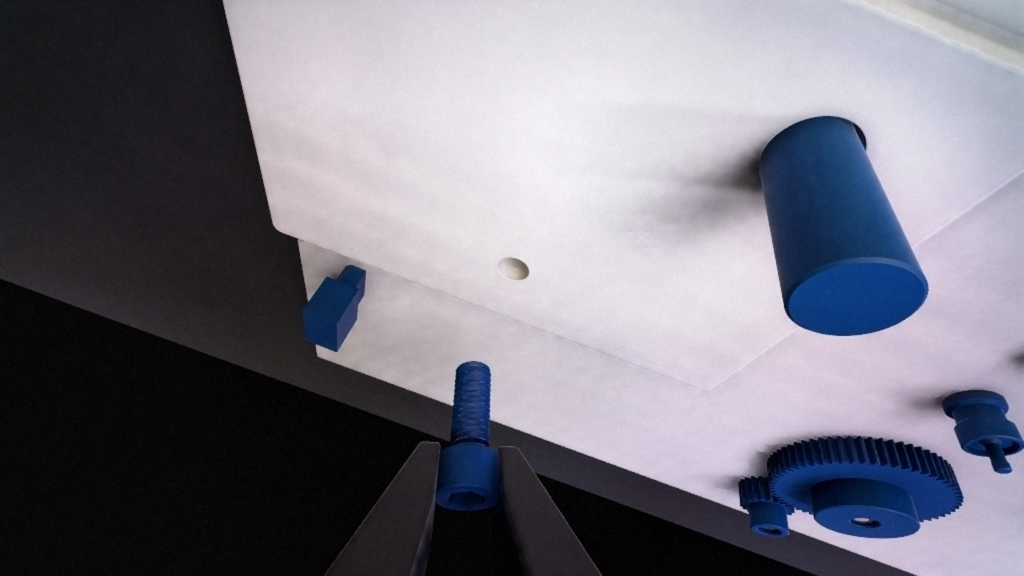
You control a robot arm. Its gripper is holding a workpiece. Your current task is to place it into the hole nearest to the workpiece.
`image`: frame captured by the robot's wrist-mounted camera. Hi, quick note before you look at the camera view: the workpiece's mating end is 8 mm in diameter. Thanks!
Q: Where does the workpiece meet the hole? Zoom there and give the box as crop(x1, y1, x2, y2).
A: crop(350, 170, 720, 540)
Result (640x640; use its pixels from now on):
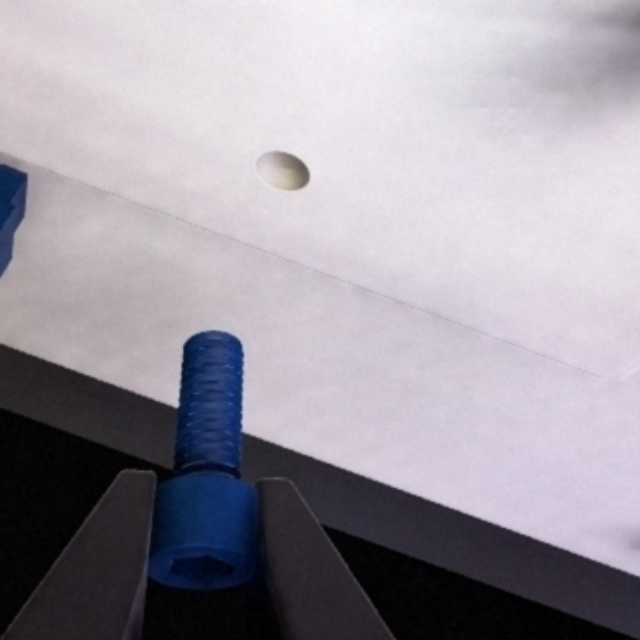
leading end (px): [213, 348]
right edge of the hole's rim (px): [308, 181]
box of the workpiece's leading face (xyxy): [183, 330, 243, 365]
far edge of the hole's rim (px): [276, 188]
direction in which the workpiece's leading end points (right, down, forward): [-0.02, -0.71, 0.70]
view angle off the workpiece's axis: 56 degrees
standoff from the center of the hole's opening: 35.4 mm
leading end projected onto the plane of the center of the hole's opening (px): [279, 163]
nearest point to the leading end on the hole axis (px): [217, 356]

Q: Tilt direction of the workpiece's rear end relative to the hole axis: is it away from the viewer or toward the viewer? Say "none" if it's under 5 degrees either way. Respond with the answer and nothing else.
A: toward

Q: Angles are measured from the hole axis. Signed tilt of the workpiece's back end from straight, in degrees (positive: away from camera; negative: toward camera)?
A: -7°

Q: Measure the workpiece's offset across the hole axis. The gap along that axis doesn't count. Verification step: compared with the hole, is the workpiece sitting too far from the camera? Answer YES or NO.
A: NO
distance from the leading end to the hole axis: 1.9 mm
